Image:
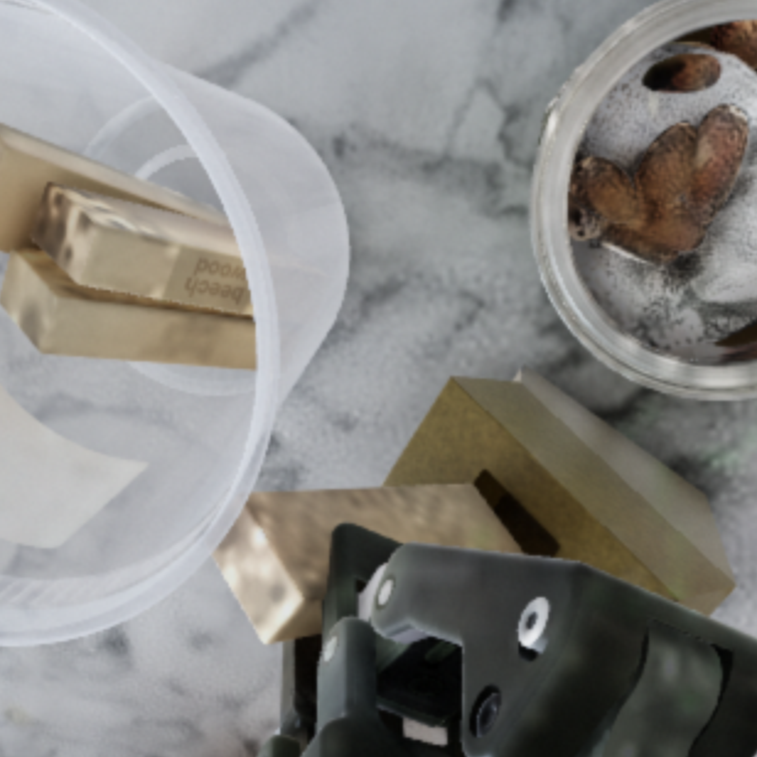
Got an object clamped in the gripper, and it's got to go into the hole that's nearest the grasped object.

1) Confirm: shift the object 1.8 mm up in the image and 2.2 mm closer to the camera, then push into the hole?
No. Turn the object 8° counterclockwise, as seen from its tail end. Then make that move, and push it straight in.
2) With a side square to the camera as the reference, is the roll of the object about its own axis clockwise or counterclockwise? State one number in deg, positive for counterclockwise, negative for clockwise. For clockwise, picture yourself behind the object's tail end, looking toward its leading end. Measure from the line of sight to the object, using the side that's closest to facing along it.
34
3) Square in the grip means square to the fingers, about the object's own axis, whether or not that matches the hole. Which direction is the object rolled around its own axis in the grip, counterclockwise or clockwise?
Clockwise
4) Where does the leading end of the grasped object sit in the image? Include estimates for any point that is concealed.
(483, 542)
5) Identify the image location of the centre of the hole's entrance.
(502, 532)
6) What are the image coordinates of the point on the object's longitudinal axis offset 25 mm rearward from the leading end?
(417, 549)
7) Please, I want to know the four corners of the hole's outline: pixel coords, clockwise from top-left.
(484, 467), (561, 545), (520, 599), (447, 520)
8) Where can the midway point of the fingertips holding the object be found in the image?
(360, 582)
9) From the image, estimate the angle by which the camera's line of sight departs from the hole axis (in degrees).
34
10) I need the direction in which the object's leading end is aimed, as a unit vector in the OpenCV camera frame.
[0.65, -0.06, 0.76]
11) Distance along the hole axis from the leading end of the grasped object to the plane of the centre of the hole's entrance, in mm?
4.7 mm
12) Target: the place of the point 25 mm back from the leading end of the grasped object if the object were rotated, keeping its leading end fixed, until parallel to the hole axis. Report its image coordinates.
(417, 549)
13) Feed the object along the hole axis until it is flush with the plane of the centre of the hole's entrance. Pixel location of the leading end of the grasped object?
(495, 541)
